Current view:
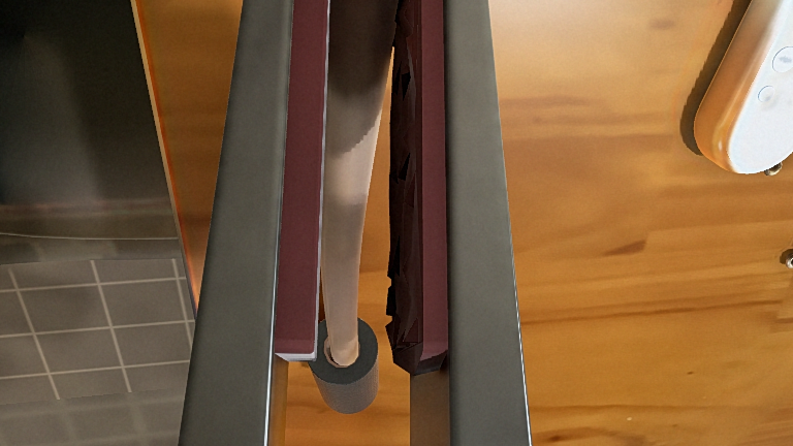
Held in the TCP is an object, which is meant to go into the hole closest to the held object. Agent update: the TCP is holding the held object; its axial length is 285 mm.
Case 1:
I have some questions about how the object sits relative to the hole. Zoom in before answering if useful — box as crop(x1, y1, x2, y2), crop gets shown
crop(280, 300, 410, 430)
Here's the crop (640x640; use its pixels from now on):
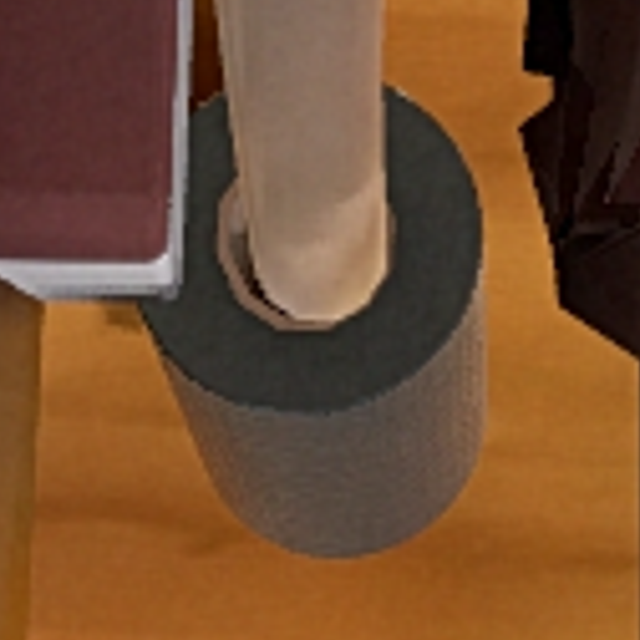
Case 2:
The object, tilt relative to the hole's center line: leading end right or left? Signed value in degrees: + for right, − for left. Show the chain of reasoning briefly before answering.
Leading end at [319, 254]
30 mm back along its center line: [310, 116]
If it were straight, that would be at [289, 103]
The difference has a component of 18.0 px right
At about 18.0 px/mm, that's 18.0 / 18.0 = 1.0 mm
Its back end leans asin(1.0 / 30) = 2° that way, so its leading end points left
So: -2
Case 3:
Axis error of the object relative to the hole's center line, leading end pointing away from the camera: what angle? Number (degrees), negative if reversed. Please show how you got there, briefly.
If it were straight, the object would be seen about 16° from end-on
It's seen about 15° from end-on
Its back end leans 16 - 15 = 1° towards the camera, so its leading end points away from the camera
So: +1
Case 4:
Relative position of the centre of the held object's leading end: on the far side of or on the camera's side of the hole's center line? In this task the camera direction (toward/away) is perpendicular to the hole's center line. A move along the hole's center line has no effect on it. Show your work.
Leading end at [319, 254], hole at [305, 234]
Gap along the axis ≈ 24.7 mm
Pushed straight in, it lands at [338, 350]
Its miss has a component of 120.4 px towards the camera
Scale that way ≈ 13.47 px/mm
Offset = 120.4 / 13.47 = 8.9 mm
So: camera's side
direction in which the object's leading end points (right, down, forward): [-0.06, 0.45, 0.89]
